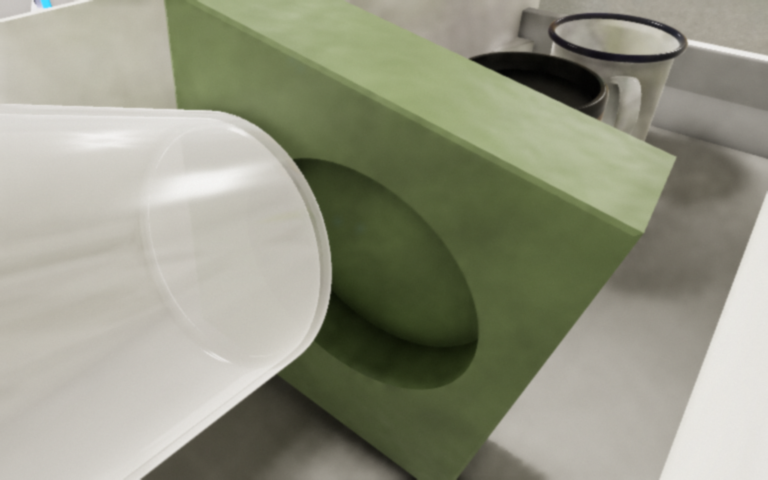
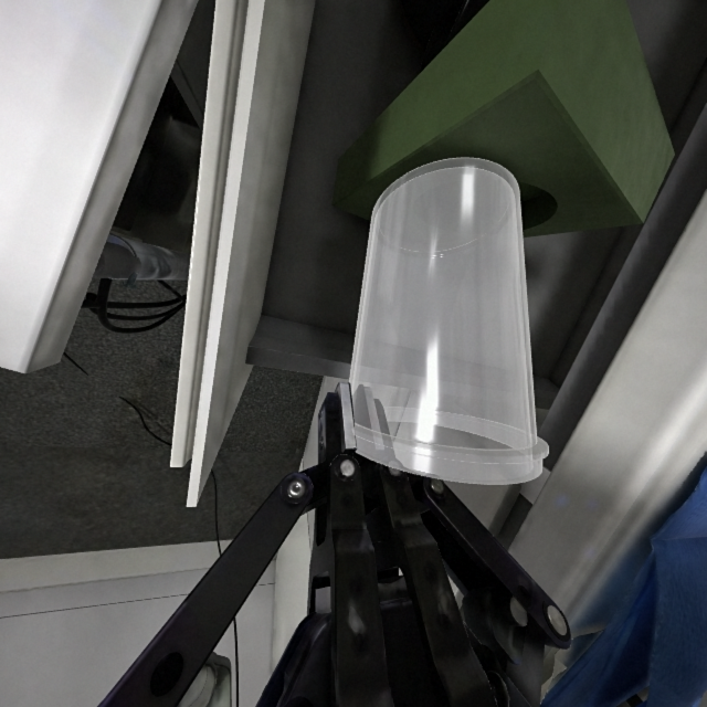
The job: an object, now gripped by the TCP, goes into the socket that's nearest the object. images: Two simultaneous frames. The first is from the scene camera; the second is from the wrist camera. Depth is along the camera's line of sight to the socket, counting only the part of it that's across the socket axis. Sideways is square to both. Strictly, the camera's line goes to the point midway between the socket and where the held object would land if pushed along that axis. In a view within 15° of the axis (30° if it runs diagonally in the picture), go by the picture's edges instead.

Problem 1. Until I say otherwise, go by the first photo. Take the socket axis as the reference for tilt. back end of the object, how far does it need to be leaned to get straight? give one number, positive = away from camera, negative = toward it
+16°
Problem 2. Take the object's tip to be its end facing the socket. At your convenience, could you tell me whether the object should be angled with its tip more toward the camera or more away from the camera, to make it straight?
Toward
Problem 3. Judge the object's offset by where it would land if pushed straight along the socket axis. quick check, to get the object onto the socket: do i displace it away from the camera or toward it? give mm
toward the camera, 14 mm
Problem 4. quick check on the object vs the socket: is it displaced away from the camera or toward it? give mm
away from the camera, 14 mm
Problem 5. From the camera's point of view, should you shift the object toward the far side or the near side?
The near side
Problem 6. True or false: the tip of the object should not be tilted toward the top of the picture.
False
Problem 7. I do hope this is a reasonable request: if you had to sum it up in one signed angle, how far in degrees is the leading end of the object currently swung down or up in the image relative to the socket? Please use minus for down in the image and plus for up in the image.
-12°
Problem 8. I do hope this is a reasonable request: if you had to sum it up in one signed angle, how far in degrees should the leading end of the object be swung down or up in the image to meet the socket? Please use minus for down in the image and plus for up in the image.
+12°
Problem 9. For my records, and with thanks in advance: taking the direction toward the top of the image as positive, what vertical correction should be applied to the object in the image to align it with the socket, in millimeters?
-33 mm
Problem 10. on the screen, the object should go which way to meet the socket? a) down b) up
a
